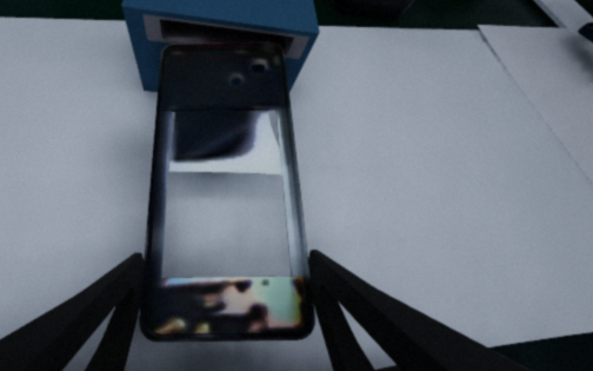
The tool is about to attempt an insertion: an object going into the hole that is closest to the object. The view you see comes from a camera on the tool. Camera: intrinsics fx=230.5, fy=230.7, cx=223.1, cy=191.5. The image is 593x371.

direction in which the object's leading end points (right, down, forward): [-0.01, -0.96, 0.29]
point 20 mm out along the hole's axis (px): [227, 61]
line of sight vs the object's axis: 41 degrees
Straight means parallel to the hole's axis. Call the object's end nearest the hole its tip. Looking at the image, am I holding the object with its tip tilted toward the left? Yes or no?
Yes
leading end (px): [222, 46]
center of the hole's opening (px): [227, 38]
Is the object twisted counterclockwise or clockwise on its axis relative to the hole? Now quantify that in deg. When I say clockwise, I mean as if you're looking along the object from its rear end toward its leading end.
7 degrees counterclockwise
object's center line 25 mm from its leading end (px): [223, 78]
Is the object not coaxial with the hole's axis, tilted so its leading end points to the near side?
yes
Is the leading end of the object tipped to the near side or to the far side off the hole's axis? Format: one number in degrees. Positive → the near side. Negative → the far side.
4
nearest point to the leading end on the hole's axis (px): [227, 41]
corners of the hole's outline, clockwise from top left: [159, 19], [294, 37], [286, 55], [162, 39]
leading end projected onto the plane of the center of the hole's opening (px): [222, 44]
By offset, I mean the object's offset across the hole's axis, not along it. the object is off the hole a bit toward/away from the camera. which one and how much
away, 3.8 mm
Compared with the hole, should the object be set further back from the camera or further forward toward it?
Further forward
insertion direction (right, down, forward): [0.02, -0.93, 0.37]
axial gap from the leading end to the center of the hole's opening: 2.2 mm
